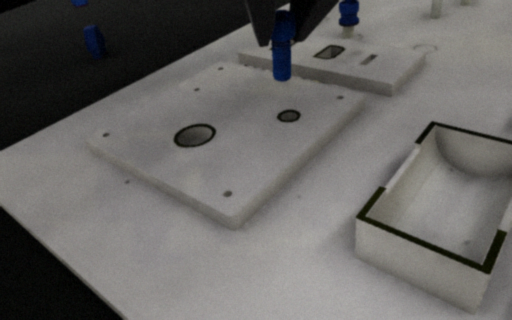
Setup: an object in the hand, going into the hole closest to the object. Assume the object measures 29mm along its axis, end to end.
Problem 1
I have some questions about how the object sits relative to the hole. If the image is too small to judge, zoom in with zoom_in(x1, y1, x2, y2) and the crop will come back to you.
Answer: zoom_in(190, 10, 360, 180)
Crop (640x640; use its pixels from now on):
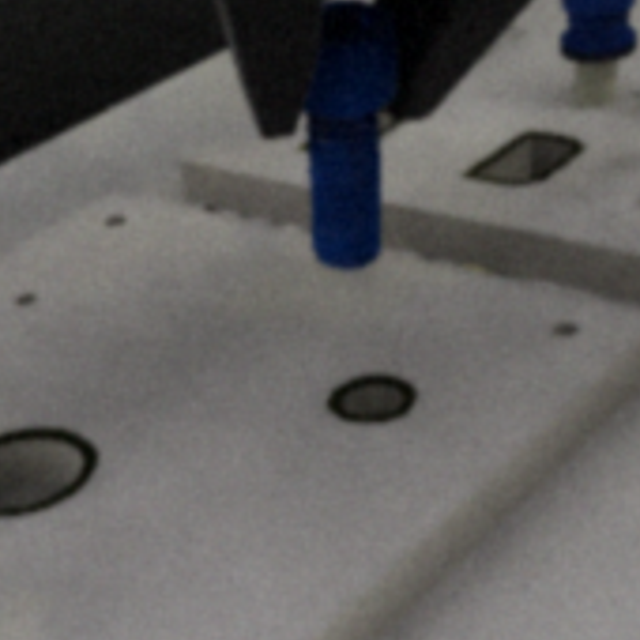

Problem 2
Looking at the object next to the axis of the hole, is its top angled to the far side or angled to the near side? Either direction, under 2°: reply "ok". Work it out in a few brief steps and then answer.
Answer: Bottom at [346, 251]
20 mm back along its center line: [340, 96]
If it were straight, that would be at [332, 90]
The difference has a component of 6.1 px to the near side
At about 3.08 px/mm, that's 6.1 / 3.08 = 2.0 mm
Its top leans asin(2.0 / 20) = 6° that way, so its bottom points to the far side
Answer: Near side

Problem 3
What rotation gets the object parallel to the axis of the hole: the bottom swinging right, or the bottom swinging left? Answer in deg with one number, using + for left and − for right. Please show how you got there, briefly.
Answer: Bottom at [346, 251]
20 mm back along its center line: [340, 96]
If it were straight, that would be at [332, 90]
The difference has a component of 7.8 px right
At about 8.85 px/mm, that's 7.8 / 8.85 = 0.9 mm
Its top leans asin(0.9 / 20) = 3° that way, so its bottom points left
Answer: -3

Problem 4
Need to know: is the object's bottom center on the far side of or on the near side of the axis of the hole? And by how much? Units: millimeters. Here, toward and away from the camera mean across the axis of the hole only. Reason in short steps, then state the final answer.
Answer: Bottom at [346, 251], hole at [372, 398]
Gap along the axis ≈ 26.5 mm
Pushed straight in, it lands at [363, 435]
Its miss has a component of 35.9 px to the near side
Scale that way ≈ 3.88 px/mm
Offset = 35.9 / 3.88 = 9.3 mm
Answer: Near side, 9.3 mm
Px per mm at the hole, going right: 7.3
